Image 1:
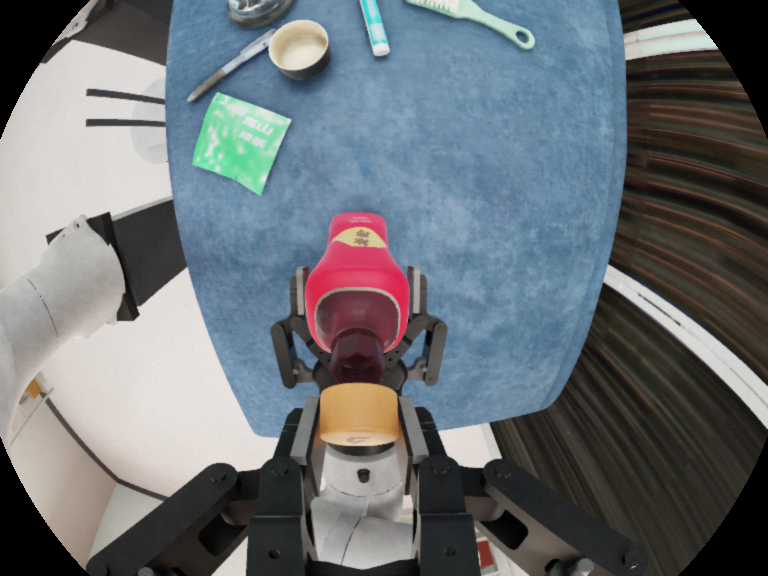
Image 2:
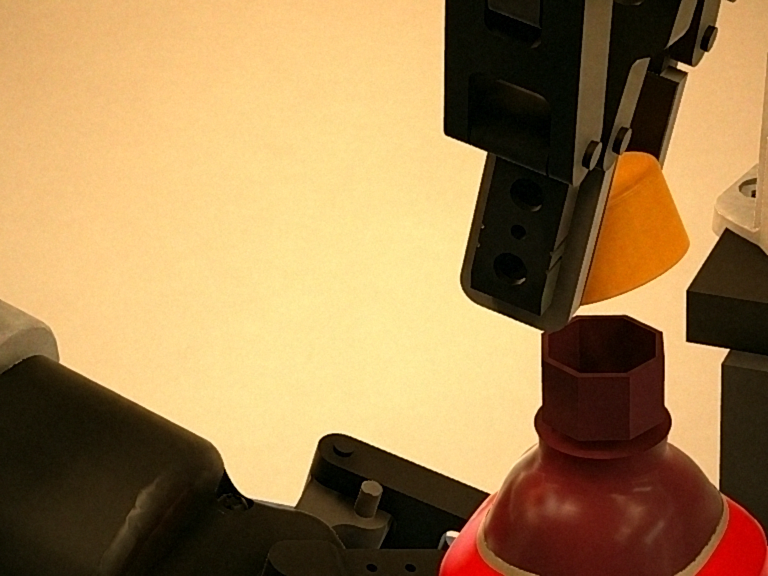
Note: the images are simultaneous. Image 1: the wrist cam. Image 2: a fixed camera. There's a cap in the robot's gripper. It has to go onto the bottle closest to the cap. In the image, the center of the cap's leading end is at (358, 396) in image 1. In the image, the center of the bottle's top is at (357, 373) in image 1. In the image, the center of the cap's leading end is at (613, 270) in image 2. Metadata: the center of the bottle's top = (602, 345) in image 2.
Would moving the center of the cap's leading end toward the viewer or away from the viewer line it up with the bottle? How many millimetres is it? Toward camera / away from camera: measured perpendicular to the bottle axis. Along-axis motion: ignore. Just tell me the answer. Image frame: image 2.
1.1 mm away
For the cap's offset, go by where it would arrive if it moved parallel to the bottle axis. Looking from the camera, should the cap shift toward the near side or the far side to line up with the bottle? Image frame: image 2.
Far side
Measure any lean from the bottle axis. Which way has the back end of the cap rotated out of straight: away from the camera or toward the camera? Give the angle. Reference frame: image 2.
Away from the camera, 9°
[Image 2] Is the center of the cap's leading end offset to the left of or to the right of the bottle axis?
right
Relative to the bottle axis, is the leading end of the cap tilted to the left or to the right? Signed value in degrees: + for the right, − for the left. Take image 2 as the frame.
20
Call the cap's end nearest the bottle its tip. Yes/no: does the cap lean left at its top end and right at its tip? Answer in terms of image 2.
yes
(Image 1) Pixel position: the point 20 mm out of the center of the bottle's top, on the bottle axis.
(358, 406)
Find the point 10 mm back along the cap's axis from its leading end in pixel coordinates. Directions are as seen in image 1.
(359, 420)
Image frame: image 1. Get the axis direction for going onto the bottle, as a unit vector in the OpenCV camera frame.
[-0.08, -0.44, 0.90]
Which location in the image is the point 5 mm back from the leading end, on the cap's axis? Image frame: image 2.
(604, 246)
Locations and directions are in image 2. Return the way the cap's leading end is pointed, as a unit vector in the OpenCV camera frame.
[0.37, 0.88, 0.30]
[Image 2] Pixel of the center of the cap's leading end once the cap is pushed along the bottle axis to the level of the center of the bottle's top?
(614, 348)
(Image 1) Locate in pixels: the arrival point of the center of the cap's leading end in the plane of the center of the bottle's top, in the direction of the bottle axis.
(358, 368)
